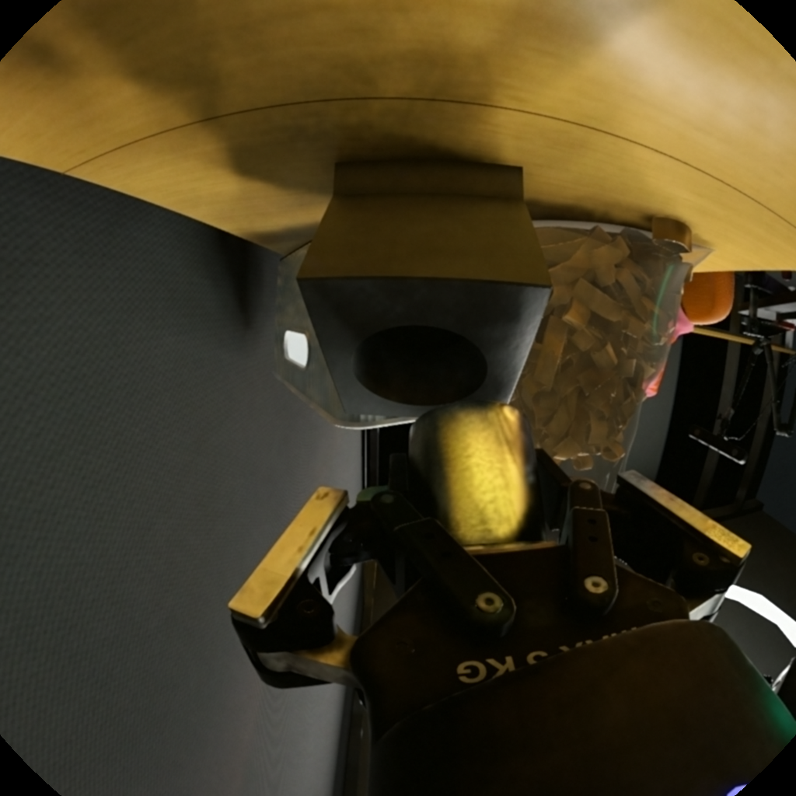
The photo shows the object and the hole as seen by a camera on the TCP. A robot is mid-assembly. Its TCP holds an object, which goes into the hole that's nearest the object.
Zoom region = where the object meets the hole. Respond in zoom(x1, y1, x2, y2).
zoom(290, 200, 670, 580)
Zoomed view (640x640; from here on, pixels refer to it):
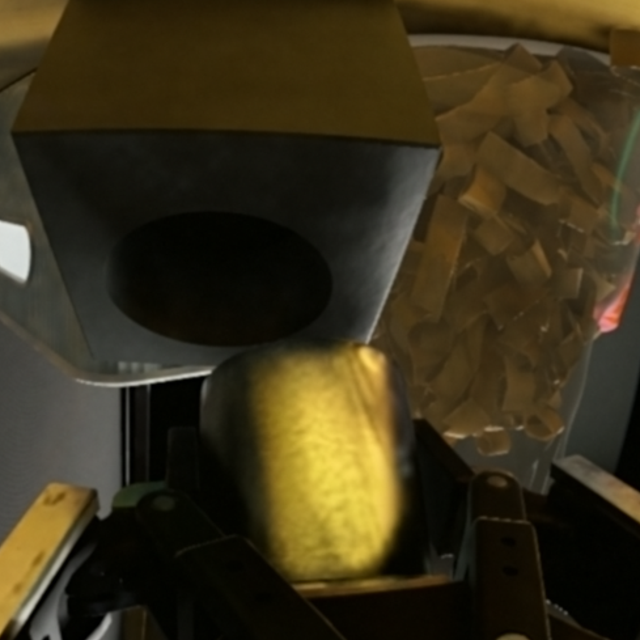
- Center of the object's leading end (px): (302, 381)
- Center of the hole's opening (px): (217, 289)
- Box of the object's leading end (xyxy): [203, 333, 399, 417]
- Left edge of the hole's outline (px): (103, 288)
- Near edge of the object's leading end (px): (311, 333)
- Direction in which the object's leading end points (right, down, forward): [0.01, -0.88, 0.48]
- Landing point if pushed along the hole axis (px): (302, 338)

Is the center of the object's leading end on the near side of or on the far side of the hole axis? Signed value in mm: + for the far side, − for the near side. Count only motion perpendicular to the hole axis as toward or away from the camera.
24.3

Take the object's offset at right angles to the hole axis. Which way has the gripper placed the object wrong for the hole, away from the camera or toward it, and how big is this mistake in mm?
Away from the camera, 24.3 mm.

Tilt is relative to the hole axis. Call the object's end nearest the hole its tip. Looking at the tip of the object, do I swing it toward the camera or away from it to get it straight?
Away

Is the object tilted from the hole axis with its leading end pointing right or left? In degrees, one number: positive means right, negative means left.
-4

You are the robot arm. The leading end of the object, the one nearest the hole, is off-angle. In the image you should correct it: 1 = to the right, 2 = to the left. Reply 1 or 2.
1
